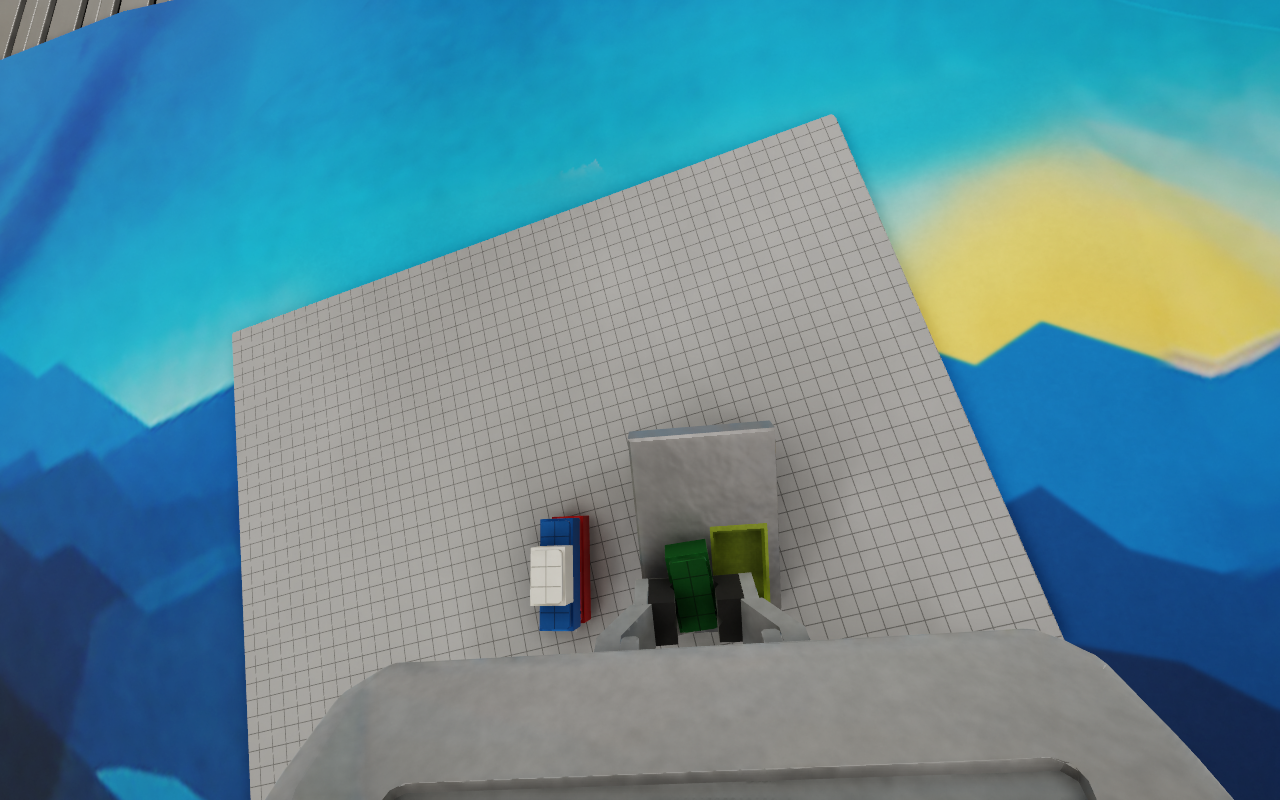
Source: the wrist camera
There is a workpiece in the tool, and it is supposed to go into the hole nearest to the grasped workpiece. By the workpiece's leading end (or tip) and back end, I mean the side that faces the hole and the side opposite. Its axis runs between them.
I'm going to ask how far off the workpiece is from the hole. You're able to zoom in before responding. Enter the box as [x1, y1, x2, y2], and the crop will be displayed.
[540, 410, 830, 700]
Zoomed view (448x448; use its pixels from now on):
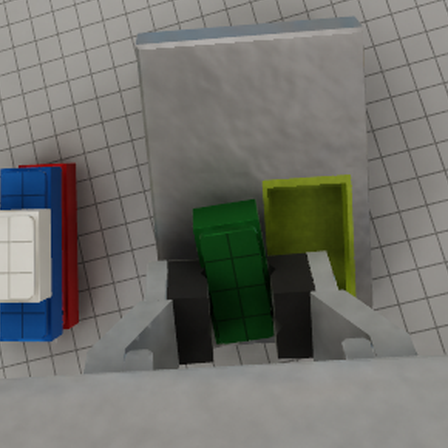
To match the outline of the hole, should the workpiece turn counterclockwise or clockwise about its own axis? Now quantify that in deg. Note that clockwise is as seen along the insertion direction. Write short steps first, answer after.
Across its leading end, its midline runs from [203, 265] to [265, 255]
Matched to the hole, that would run from [203, 262] to [266, 258]
So it's rolled about 6° counterclockwise
=> clockwise, 6 degrees
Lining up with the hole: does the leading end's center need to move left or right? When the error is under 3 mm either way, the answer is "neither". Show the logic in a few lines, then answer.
Leading end at [234, 260], hole at [310, 249]
Gap along the axis ≈ 1.5 mm
Pushed straight in, it lands at [234, 257]
Its miss has a component of 76.2 px left
Scale that way ≈ 3.98 px/mm
Offset = 76.2 / 3.98 = 19.1 mm
=> right
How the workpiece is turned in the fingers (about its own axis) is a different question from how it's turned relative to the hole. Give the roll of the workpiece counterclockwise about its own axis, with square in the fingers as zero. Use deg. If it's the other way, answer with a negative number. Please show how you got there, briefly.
Across its leading end, its midline runs from [203, 265] to [265, 255]
Square in the fingers, that would run from [203, 262] to [266, 258]
So it's rolled about 6° counterclockwise
=> 6
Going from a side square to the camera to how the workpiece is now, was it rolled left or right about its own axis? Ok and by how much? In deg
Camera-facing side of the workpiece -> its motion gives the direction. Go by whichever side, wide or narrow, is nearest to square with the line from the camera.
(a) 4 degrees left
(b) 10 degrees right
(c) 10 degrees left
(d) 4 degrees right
a
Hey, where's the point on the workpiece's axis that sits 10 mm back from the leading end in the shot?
[237, 284]
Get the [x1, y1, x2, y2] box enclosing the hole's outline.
[267, 182, 351, 313]
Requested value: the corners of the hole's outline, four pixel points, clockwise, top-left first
[267, 188], [346, 182], [351, 308], [275, 313]
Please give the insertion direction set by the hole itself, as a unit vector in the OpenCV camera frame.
[0.04, -0.23, 0.97]
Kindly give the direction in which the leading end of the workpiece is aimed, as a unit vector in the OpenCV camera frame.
[0.04, -0.22, 0.97]
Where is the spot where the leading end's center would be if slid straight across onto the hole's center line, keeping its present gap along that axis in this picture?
[311, 252]
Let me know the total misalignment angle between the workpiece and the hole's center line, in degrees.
0 degrees
